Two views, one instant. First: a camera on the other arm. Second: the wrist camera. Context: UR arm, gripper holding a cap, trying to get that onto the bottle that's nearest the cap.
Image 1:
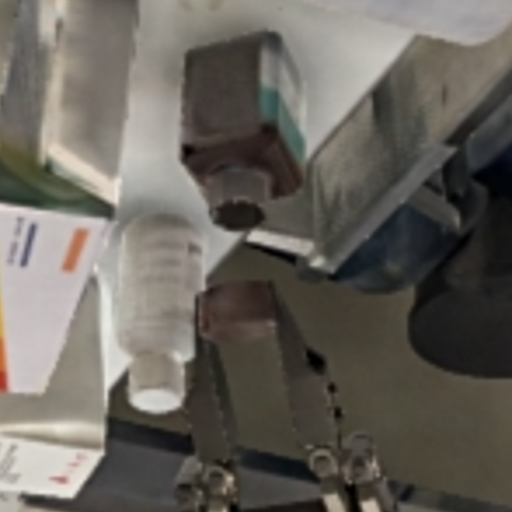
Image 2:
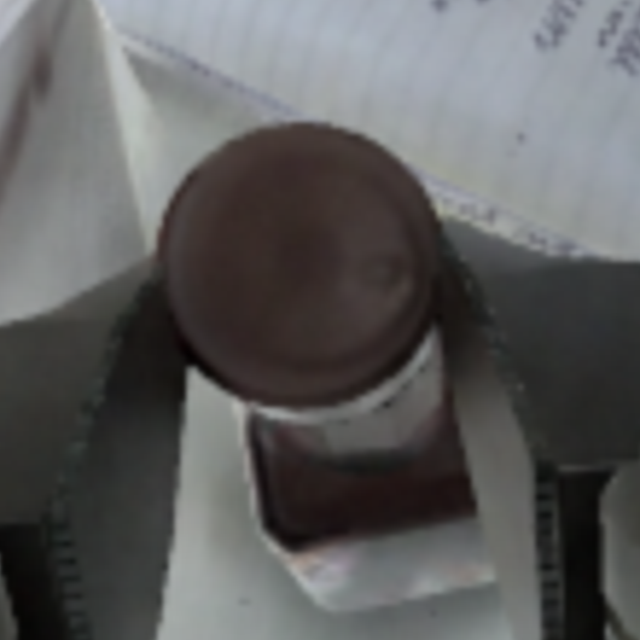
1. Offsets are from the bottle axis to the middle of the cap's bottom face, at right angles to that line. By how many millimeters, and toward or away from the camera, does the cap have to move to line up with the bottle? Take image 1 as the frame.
6.3 mm toward the camera.

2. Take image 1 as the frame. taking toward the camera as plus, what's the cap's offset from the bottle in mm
-6.3 mm

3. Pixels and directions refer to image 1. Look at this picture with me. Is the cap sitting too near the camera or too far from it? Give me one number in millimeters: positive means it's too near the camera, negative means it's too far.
-6.3 mm

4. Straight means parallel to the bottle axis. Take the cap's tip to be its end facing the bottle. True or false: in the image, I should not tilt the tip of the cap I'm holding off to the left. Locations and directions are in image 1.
True

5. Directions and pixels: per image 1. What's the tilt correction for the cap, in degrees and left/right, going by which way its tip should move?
6° right

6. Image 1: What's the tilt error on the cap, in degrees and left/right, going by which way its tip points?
6° left

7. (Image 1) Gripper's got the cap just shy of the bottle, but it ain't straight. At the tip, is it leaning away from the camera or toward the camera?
Toward

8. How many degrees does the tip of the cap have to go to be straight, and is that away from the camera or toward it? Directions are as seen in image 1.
13°, away from the camera

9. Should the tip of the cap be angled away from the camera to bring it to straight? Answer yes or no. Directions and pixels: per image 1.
yes
